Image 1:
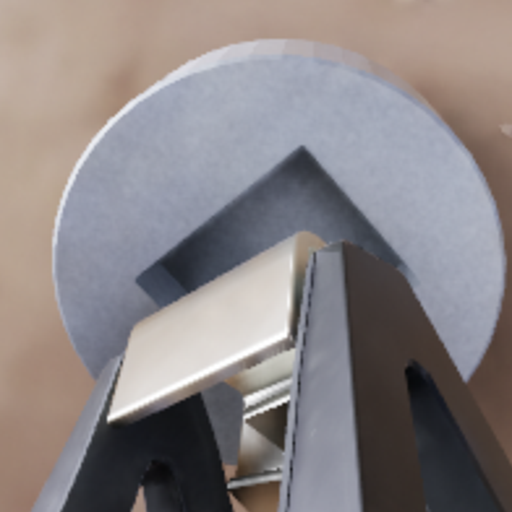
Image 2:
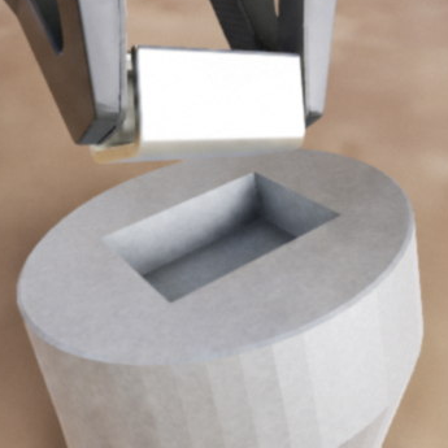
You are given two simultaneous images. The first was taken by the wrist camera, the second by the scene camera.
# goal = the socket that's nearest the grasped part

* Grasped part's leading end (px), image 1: [274, 314]
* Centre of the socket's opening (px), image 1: [277, 281]
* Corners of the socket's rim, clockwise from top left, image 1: [133, 279], [302, 143], [422, 283], [254, 405]
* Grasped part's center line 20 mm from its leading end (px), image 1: [261, 445]
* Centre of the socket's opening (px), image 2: [219, 226]
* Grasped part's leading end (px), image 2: [198, 156]
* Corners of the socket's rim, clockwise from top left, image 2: [100, 238], [254, 171], [341, 215], [170, 303]
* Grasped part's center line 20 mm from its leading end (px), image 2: [191, 50]
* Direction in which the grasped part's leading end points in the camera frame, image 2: [0.07, 1.00, -0.05]
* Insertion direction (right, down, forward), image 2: [0.13, 0.92, 0.38]
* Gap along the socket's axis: 17 mm
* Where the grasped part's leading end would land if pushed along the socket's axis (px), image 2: [214, 233]
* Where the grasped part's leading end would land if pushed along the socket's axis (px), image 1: [280, 267]
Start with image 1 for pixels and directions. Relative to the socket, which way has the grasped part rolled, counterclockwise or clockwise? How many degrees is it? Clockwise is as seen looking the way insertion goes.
Counterclockwise, 0.3 deg
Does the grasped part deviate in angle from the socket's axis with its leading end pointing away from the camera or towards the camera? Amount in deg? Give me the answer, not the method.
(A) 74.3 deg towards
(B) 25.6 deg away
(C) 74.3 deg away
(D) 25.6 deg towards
D
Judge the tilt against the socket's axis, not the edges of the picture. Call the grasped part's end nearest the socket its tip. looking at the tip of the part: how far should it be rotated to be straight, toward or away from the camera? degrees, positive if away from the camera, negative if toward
+25.6°
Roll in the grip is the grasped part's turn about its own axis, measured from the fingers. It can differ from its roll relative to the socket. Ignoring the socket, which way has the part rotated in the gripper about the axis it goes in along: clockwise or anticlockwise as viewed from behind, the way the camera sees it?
anticlockwise
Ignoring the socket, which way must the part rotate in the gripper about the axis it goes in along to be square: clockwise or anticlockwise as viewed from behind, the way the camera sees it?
clockwise
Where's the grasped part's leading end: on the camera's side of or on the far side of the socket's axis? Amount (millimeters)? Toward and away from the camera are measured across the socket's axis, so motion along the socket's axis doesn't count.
Camera's side, 3 mm
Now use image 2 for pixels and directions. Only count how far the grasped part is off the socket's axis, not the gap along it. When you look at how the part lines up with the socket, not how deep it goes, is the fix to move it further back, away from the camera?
Yes
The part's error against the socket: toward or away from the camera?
Toward
